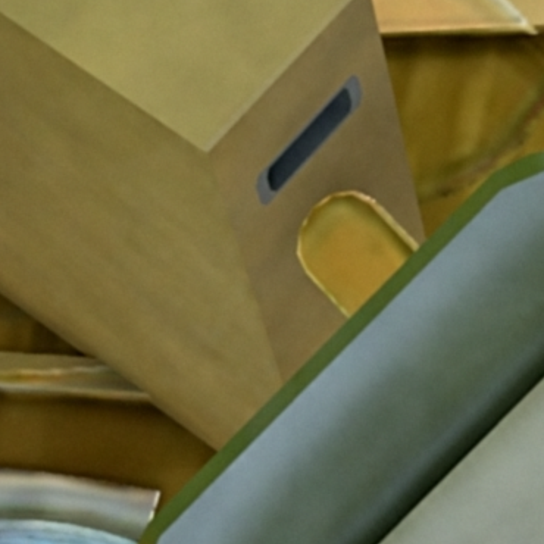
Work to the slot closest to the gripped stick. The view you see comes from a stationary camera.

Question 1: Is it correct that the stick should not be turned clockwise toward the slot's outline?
No

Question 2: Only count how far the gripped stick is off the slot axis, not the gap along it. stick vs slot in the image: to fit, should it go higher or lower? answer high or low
high

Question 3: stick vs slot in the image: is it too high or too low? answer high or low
low

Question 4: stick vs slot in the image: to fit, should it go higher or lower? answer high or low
high

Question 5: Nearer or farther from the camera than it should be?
nearer

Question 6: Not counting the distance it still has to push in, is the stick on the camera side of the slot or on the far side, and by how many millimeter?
On the camera side, 8.2 mm.

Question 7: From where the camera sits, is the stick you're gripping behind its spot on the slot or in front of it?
In front

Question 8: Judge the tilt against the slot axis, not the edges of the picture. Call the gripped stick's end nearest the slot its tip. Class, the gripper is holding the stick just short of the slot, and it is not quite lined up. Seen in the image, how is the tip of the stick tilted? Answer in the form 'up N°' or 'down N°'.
up 11.7°

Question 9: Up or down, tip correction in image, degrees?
Down 11.7°

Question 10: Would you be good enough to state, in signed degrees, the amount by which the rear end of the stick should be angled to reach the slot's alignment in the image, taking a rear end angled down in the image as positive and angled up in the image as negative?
-11.7°
